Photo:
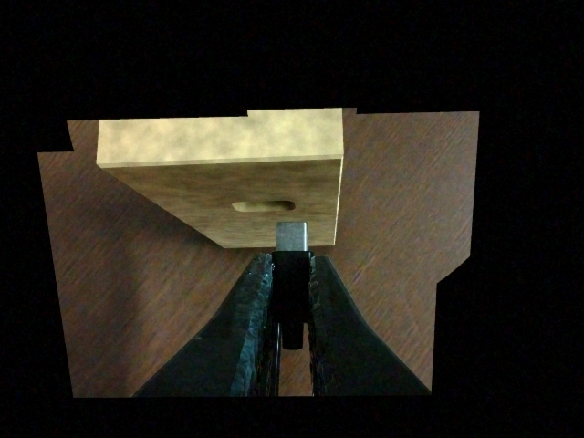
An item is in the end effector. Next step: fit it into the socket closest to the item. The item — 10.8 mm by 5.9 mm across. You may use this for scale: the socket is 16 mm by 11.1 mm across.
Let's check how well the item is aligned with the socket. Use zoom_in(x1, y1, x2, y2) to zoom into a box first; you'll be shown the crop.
zoom_in(190, 170, 410, 390)
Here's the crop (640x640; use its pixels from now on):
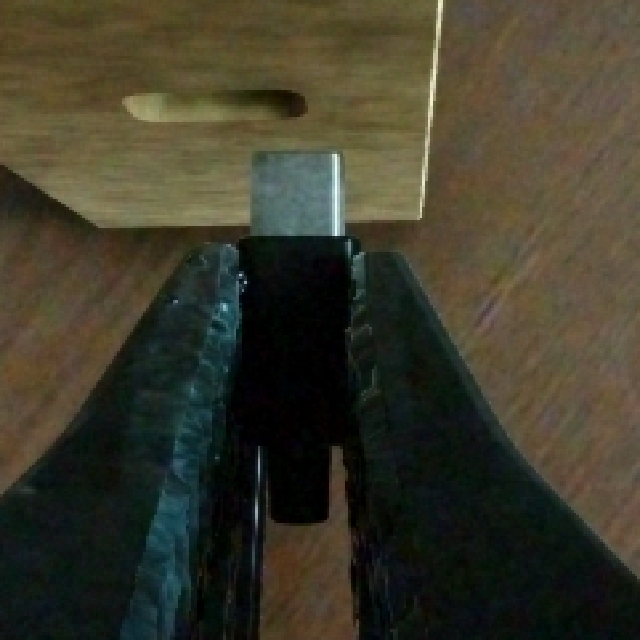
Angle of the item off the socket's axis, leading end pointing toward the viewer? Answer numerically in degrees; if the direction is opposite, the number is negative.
4
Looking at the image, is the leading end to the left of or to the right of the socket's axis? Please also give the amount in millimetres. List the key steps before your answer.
Leading end at [297, 152], socket at [217, 106]
Gap along the axis ≈ 4.3 mm
Pushed straight in, it lands at [296, 104]
Its miss has a component of 79.5 px to the right
Scale that way ≈ 11.28 px/mm
Offset = 79.5 / 11.28 = 7.0 mm
Final answer: Right, 7.0 mm
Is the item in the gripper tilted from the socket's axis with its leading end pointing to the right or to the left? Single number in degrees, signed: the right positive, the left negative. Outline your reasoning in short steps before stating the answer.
Leading end at [297, 152]
30 mm back along its center line: [299, 502]
If it were straight, that would be at [302, 505]
The difference has a component of 2.4 px to the left
At about 11.88 px/mm, that's 2.4 / 11.88 = 0.2 mm
Its tail end leans asin(0.2 / 30) = 0° that way
Final answer: 0
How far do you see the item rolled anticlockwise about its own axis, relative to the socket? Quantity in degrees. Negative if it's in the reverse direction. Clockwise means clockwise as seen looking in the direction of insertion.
-7
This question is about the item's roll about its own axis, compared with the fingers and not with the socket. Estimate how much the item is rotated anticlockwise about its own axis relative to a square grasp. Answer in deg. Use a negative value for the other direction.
-4
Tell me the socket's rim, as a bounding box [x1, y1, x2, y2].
[122, 89, 308, 122]
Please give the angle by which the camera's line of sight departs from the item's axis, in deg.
83°
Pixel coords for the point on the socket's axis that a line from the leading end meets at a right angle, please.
[217, 154]
